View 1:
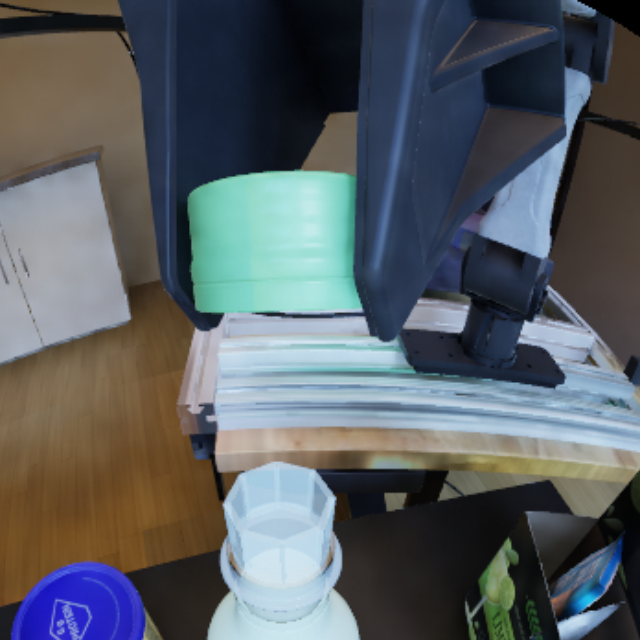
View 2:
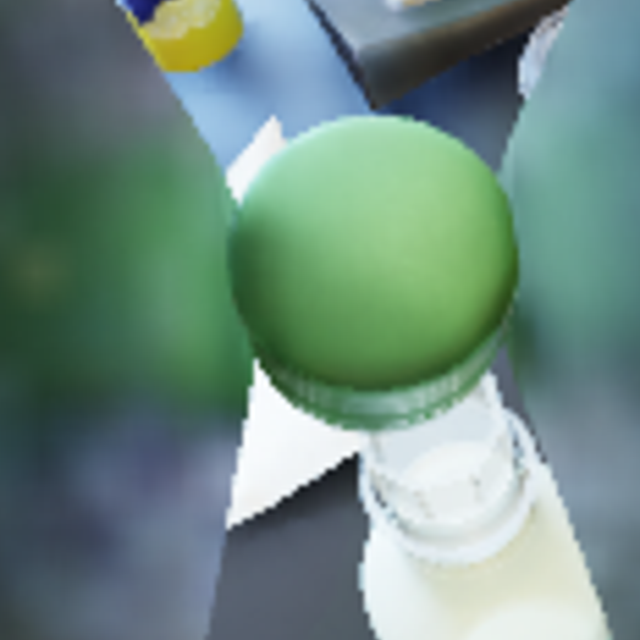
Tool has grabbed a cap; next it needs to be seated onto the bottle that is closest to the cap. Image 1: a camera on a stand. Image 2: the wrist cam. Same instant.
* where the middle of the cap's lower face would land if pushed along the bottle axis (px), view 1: (291, 479)
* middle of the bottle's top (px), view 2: (428, 419)
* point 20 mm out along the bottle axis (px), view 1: (277, 415)
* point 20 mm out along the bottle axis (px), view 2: (399, 342)
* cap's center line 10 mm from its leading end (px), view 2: (374, 271)
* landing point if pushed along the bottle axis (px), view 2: (434, 457)
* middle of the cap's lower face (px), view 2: (374, 305)
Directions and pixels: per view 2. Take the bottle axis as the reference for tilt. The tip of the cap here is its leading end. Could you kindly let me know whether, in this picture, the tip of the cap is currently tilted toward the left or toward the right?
The tip is tilted toward the left.
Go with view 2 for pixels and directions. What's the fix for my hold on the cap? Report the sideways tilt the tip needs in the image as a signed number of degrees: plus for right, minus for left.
6°
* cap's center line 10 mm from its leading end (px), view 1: (287, 231)
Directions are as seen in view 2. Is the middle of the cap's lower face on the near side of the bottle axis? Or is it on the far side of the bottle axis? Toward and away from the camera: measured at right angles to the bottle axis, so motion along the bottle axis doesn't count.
near side
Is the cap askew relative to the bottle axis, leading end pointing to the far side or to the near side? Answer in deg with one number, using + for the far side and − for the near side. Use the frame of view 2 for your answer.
18
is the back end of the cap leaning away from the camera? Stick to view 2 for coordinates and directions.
no
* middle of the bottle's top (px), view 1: (279, 500)
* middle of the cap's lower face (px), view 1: (291, 301)
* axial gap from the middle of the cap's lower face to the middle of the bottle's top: 37 mm
